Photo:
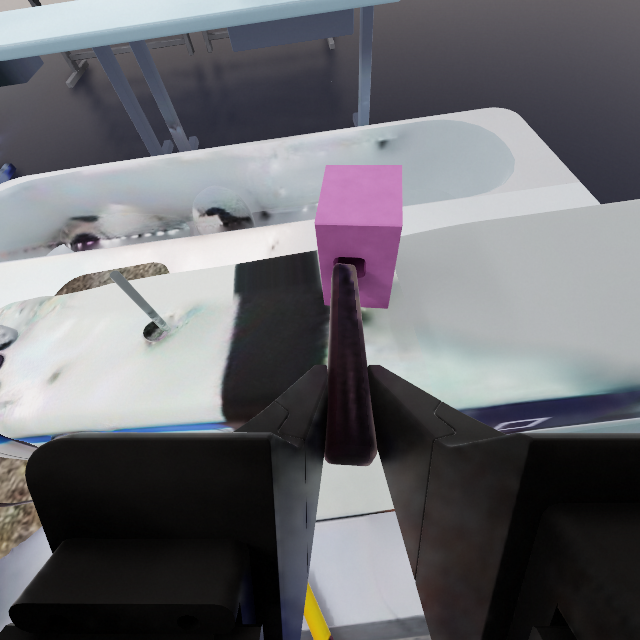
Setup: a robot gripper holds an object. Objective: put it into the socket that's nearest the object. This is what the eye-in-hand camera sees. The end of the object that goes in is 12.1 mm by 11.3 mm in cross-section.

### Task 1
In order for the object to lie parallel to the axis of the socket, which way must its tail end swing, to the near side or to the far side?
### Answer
Far side
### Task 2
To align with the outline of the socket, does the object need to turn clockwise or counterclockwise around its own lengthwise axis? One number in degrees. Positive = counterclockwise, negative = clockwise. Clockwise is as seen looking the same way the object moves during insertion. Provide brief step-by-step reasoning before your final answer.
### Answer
Across its leading end, its midline runs from x=332, y=270 to x=354, y=272
Matched to the socket, that would run from x=332, y=271 to x=354, y=270
So it's rolled about 9° clockwise
Answer: 9
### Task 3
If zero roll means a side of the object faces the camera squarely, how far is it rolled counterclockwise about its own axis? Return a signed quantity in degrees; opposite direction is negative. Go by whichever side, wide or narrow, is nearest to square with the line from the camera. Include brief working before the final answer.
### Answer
Across its leading end, its midline runs from x=332, y=270 to x=354, y=272
Square to the camera, that would run from x=332, y=271 to x=354, y=270
So it's rolled about 10° clockwise
Answer: -10
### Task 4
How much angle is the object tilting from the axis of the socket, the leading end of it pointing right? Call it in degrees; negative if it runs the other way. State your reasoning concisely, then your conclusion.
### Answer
Leading end at x=343, y=271
50 mm back along its center line: x=346, y=356
If it were straight, that would be at x=332, y=368
The difference has a component of 12.7 px right
At about 2.64 px/mm, that's 12.7 / 2.64 = 4.8 mm
Its tail end leans asin(4.8 / 50) = 6° that way, so its leading end points left
Answer: -6
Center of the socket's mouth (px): x=349, y=267
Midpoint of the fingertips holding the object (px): x=343, y=379
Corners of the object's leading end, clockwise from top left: x=334, y=261, x=356, y=263, x=352, y=280, x=331, y=278
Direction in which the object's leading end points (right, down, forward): [0.03, -0.73, 0.68]
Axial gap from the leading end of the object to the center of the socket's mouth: 2.1 mm
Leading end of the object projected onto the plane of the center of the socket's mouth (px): x=343, y=267
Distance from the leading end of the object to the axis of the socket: 2.7 mm
